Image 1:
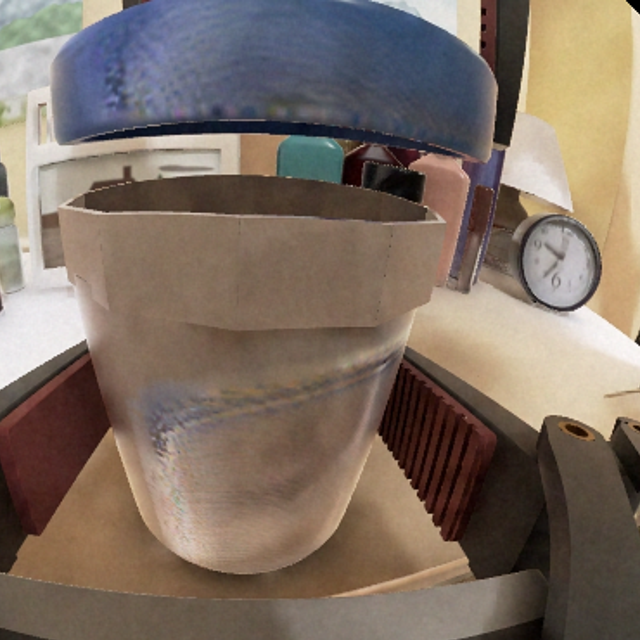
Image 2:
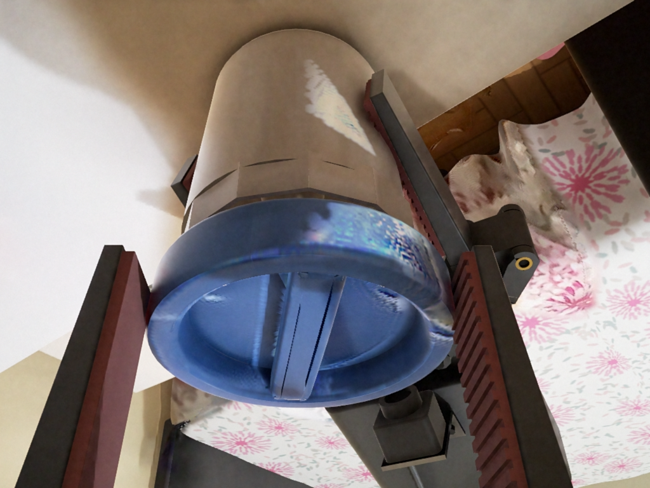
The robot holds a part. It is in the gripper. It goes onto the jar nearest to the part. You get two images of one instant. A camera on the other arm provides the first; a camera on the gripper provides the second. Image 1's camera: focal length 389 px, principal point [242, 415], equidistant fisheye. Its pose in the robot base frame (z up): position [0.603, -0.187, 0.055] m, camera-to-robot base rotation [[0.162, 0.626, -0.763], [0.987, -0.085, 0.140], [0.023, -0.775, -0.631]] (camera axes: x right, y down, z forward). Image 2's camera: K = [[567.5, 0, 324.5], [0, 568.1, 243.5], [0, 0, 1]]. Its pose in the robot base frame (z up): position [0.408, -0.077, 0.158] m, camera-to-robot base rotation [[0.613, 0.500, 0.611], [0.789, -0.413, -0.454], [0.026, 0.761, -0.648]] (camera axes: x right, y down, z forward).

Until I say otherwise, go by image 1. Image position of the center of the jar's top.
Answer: [253, 186]
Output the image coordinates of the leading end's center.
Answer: [272, 131]
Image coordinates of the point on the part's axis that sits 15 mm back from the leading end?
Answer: [274, 67]
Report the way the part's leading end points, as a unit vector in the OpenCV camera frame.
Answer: [-0.01, 0.76, 0.65]
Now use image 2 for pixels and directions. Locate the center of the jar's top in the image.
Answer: [299, 274]
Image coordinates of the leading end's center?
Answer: [303, 296]
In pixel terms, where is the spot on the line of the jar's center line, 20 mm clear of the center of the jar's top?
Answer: [299, 328]
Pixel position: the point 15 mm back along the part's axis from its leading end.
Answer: [303, 340]
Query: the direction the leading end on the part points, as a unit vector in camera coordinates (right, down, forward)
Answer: [-0.02, -0.78, 0.63]
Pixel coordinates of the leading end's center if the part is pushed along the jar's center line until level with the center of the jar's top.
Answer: [303, 264]
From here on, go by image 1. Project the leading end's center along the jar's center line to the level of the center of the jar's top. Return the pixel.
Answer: [270, 185]
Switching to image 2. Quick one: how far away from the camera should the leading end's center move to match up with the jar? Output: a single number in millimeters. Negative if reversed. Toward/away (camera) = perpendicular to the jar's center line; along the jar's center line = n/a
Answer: 5.4
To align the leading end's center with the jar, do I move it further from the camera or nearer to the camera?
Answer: further
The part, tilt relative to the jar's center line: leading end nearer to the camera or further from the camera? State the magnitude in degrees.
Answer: nearer, 1°
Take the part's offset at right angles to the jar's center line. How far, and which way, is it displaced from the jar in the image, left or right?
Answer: 1.2 mm right
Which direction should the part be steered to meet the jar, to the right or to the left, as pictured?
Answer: It should be steered to the left.
